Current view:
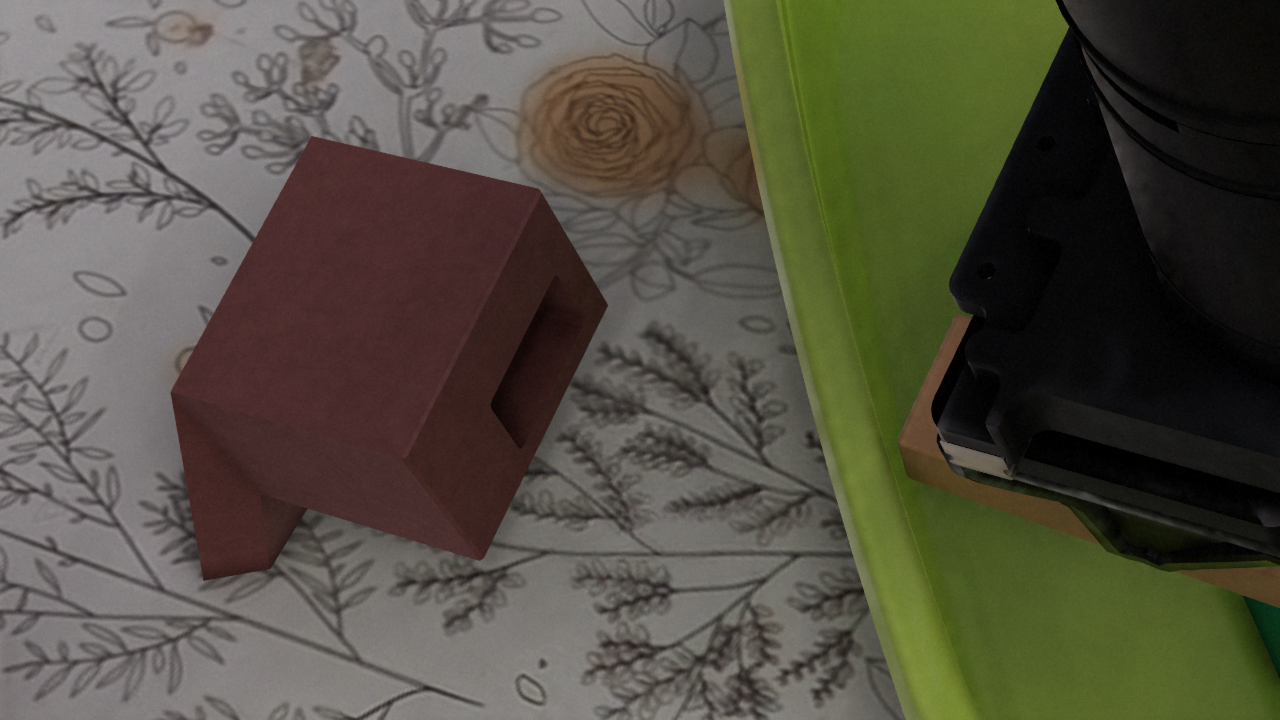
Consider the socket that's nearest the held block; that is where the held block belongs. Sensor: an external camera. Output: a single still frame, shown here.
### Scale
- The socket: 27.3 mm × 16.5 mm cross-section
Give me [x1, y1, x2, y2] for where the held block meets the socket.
[390, 0, 1080, 690]
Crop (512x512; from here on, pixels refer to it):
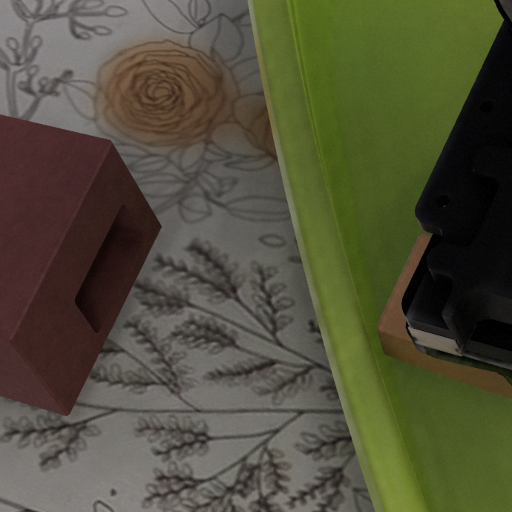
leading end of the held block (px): (400, 293)
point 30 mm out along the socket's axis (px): (221, 298)
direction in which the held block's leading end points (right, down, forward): [-0.88, -0.31, 0.36]
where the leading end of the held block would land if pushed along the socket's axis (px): (126, 224)
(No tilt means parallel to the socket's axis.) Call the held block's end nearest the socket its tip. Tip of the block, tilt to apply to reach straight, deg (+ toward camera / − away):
-5°
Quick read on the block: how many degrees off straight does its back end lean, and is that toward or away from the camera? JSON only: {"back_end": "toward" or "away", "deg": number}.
{"back_end": "away", "deg": 5}
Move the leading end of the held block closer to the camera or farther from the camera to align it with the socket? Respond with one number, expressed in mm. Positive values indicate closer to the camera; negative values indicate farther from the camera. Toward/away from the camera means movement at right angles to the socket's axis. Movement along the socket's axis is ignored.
2
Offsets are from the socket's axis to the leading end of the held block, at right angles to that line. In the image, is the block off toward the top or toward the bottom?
Top
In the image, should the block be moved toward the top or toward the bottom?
Bottom
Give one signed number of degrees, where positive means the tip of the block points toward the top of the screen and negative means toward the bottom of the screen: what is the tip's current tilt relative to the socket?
4
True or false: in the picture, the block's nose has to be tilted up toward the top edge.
False
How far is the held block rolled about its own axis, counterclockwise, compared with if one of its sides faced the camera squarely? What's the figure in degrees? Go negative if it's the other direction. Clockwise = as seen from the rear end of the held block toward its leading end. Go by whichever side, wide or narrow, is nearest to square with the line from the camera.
-22
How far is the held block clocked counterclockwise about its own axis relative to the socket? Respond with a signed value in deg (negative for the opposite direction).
1
